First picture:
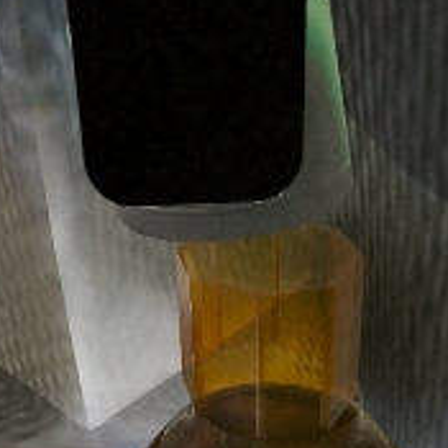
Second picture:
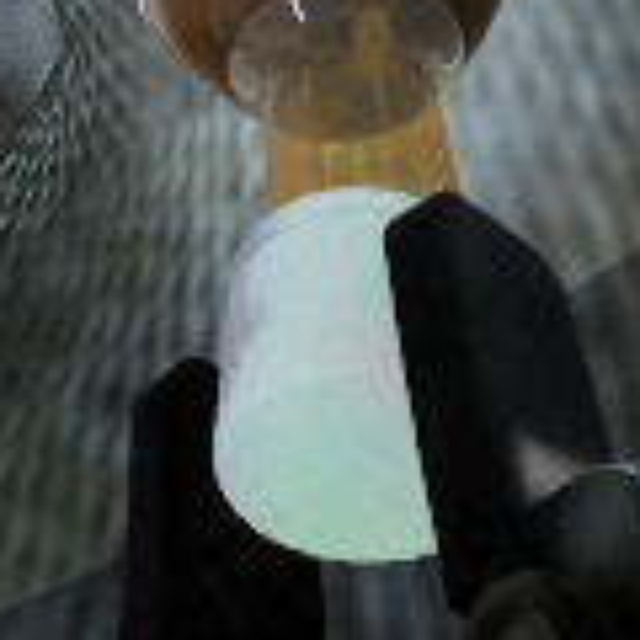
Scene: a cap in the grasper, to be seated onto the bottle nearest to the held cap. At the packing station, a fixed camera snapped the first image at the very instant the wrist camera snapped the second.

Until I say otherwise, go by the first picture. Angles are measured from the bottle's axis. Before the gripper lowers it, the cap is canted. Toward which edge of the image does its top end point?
Left

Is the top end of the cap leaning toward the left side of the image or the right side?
Left side
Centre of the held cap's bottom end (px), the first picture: x=233, y=192
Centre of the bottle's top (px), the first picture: x=268, y=251
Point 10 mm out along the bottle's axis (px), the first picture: x=268, y=181
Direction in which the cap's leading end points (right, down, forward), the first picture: [0.14, 0.88, 0.46]
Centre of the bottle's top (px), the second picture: x=372, y=242
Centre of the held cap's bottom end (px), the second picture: x=359, y=284
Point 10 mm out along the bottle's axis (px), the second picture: x=383, y=313
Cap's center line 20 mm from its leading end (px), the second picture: x=364, y=441
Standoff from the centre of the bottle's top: 8 mm
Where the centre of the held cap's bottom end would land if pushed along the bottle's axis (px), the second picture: x=351, y=225
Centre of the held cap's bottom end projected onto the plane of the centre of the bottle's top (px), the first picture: x=235, y=251
